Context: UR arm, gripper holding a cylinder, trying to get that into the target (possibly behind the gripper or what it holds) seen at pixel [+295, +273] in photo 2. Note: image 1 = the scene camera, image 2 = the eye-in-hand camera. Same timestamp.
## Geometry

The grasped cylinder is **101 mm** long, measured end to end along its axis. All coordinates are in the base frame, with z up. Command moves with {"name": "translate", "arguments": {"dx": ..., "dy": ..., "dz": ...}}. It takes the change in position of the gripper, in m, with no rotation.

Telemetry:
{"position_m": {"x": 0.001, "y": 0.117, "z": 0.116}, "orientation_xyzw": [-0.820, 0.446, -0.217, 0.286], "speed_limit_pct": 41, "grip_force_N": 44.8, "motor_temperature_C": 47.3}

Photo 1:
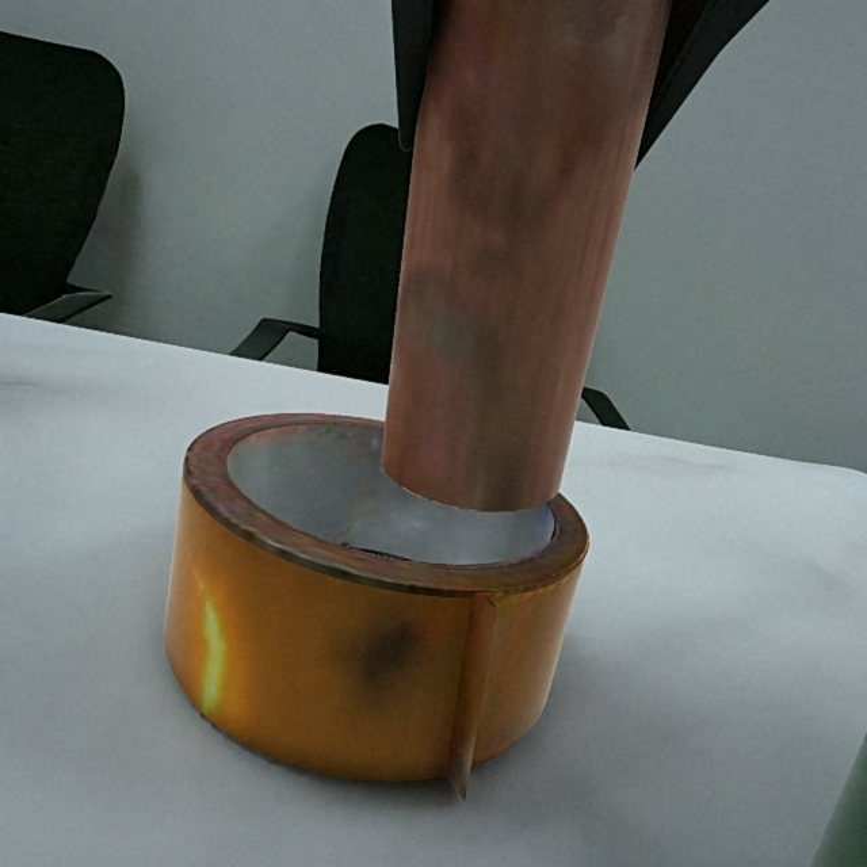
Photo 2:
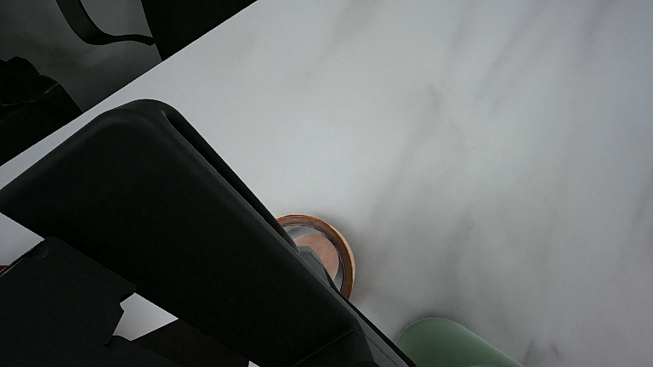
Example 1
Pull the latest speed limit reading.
41%
